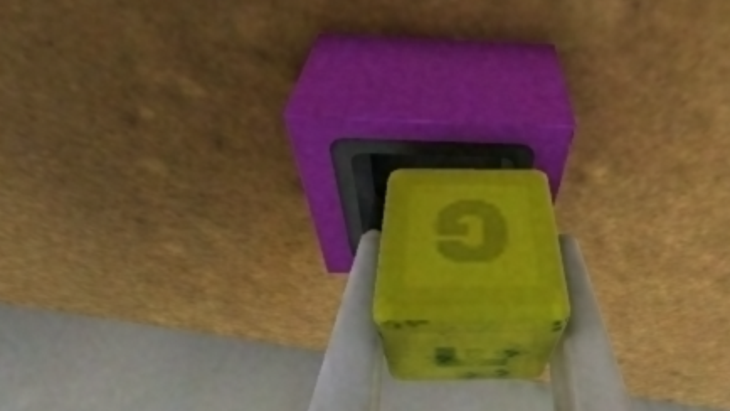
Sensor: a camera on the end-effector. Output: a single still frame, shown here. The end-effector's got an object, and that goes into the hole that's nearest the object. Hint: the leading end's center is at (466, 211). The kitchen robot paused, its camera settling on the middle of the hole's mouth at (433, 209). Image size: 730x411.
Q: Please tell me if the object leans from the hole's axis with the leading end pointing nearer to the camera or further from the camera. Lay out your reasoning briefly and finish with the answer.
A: If it were straight, the object would be seen about 49° from end-on
It's seen about 54° from end-on
Its tail end leans 54 - 49 = 5° further from the camera, so its leading end points nearer to the camera
Answer: Nearer
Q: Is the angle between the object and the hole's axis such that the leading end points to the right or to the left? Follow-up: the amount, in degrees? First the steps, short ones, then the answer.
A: Leading end at (466, 211)
30 mm back along its center line: (469, 324)
If it were straight, that would be at (467, 319)
The difference has a component of 2.5 px to the right
At about 4.69 px/mm, that's 2.5 / 4.69 = 0.5 mm
Its tail end leans asin(0.5 / 30) = 1° that way, so its leading end points to the left
Answer: 1° left
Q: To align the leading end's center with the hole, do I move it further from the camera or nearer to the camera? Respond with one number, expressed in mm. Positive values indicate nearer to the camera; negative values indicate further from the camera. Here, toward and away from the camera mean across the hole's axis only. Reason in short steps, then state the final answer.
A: Leading end at (466, 211), hole at (433, 209)
Gap along the axis ≈ 7.7 mm
Pushed straight in, it lands at (466, 189)
Its miss has a component of 20.9 px nearer to the camera
Scale that way ≈ 2.45 px/mm
Offset = 20.9 / 2.45 = 8.5 mm
Answer: -8.5
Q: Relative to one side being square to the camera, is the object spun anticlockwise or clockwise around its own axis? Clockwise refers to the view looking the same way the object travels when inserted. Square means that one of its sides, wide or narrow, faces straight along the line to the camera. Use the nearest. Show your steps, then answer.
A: Across its leading end, its midline runs from (396, 211) to (535, 211)
Square to the camera, that would run from (396, 213) to (536, 209)
So it's rolled about 3° clockwise
Answer: Clockwise
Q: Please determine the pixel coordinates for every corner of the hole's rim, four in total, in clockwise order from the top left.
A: (349, 152), (515, 158), (499, 255), (366, 251)
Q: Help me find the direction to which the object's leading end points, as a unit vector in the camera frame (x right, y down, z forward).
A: [-0.02, -0.76, 0.65]
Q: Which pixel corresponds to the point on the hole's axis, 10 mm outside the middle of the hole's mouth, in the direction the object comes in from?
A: (431, 238)
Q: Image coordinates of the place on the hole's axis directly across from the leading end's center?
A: (431, 231)
